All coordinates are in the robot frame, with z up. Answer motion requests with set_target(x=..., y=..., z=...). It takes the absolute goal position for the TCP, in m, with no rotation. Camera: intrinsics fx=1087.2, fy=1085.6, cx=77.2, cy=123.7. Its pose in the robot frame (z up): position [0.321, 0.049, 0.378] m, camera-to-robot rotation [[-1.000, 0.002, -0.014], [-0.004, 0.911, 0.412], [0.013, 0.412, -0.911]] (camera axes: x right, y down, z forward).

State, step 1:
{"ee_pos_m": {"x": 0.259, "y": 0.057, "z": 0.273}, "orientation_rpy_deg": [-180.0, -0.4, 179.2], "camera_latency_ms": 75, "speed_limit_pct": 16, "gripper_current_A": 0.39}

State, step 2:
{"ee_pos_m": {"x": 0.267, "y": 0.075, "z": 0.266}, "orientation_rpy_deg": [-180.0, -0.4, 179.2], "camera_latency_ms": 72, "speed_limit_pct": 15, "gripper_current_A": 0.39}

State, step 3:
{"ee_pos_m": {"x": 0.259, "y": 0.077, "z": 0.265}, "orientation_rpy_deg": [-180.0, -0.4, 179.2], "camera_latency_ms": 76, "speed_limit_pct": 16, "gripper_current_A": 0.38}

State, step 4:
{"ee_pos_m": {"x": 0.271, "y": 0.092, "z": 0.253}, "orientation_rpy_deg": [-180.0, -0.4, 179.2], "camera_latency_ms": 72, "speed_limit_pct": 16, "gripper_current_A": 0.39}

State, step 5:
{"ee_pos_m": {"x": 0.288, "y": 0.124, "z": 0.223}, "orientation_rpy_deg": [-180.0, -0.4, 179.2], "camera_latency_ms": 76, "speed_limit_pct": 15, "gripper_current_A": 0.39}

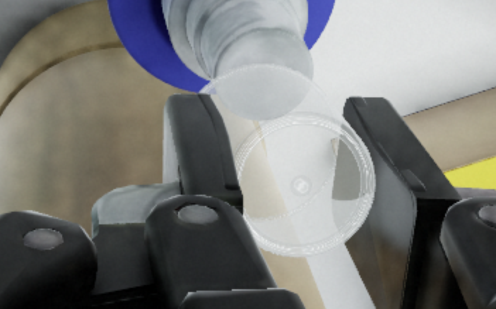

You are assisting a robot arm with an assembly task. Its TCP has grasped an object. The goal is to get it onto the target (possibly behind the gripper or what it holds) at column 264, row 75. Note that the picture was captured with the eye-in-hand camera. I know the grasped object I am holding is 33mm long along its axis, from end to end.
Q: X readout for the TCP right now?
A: 0.288 m

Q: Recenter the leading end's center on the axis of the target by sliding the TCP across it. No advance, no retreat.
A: set_target(x=0.287, y=0.115, z=0.223)
